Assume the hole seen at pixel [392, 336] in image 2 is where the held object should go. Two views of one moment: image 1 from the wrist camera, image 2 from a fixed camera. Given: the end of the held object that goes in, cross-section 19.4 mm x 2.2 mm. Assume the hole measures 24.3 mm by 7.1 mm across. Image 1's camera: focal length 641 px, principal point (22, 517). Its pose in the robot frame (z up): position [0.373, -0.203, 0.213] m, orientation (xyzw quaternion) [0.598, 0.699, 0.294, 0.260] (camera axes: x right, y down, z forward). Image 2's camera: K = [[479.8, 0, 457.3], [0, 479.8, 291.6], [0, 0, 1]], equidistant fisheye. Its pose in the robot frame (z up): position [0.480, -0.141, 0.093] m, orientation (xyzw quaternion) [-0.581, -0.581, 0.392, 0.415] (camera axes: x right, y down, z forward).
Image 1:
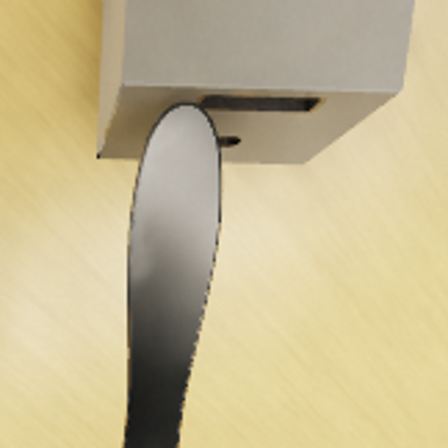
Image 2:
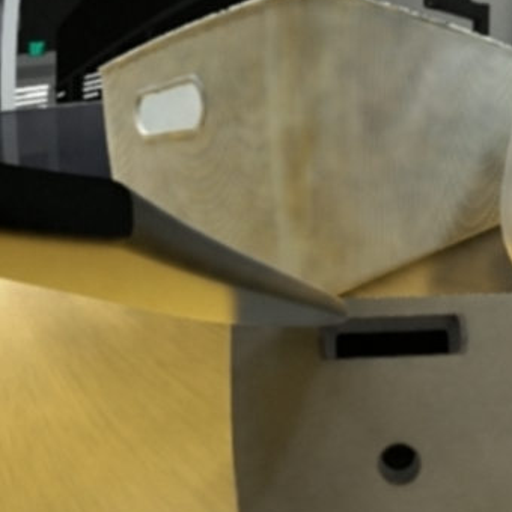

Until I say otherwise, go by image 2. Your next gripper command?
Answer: Swing the held object's rear end 7.1 degrees up in the image, pivoting on its leading end. Shift the held object 16.0 mm right and 2.0 mm down in the image. Then guide it straight in.
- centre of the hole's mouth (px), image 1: (258, 104)
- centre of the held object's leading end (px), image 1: (186, 102)
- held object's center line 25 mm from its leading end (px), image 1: (172, 235)
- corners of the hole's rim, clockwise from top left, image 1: (205, 95), (323, 98), (308, 112), (196, 109)
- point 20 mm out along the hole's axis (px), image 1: (248, 206)
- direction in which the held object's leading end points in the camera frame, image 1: [0.04, -0.94, -0.33]
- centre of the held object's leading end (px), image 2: (302, 320)
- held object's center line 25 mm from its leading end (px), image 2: (265, 310)
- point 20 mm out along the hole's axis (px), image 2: (393, 315)
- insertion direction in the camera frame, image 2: [-0.14, 0.23, 0.96]
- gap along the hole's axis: 1.3 mm
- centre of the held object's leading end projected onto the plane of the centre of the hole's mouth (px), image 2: (304, 321)
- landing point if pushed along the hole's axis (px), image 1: (187, 95)
